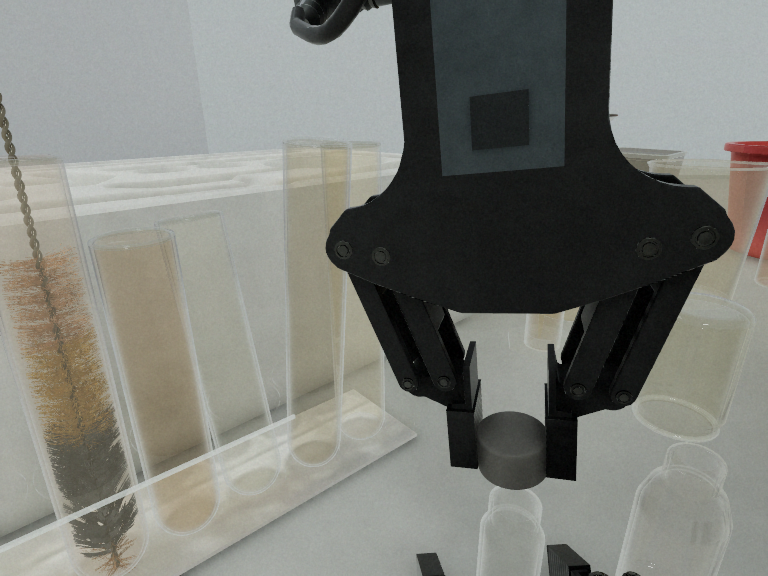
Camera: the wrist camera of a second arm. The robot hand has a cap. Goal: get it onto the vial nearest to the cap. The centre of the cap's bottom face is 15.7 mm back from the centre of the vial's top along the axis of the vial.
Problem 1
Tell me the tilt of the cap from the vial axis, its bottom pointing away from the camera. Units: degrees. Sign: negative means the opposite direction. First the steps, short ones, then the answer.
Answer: If it were straight, the cap would be seen about 50° from end-on
It's seen about 47° from end-on
Its upper end leans 50 - 47 = 3° towards the camera, so its bottom points away from the camera
Answer: 3
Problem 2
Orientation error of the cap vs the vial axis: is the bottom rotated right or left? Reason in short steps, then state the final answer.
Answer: Bottom at [512, 464]
10 mm back along its center line: [511, 437]
If it were straight, that would be at [515, 437]
The difference has a component of 3.4 px left
At about 3.63 px/mm, that's 3.4 / 3.63 = 0.9 mm
Its upper end leans asin(0.9 / 10) = 5° that way, so its bottom points right
Answer: right
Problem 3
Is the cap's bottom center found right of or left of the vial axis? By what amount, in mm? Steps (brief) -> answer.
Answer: Bottom at [512, 464], vial at [515, 498]
Gap along the axis ≈ 15.7 mm
Pushed straight on, it lands at [508, 505]
Its miss has a component of 6.3 px left
Scale that way ≈ 3.4 px/mm
Offset = 6.3 / 3.4 = 1.9 mm
Answer: 1.9 mm left
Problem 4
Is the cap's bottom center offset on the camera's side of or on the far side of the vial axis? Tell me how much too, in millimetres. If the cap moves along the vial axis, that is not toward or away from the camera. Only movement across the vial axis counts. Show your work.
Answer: Bottom at [512, 464], vial at [515, 498]
Gap along the axis ≈ 15.7 mm
Pushed straight on, it lands at [508, 505]
Its miss has a component of 8.3 px towards the camera
Scale that way ≈ 2.4 px/mm
Offset = 8.3 / 2.4 = 3.5 mm
Answer: 3.5 mm to the camera's side
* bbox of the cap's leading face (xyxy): [477, 441, 548, 491]
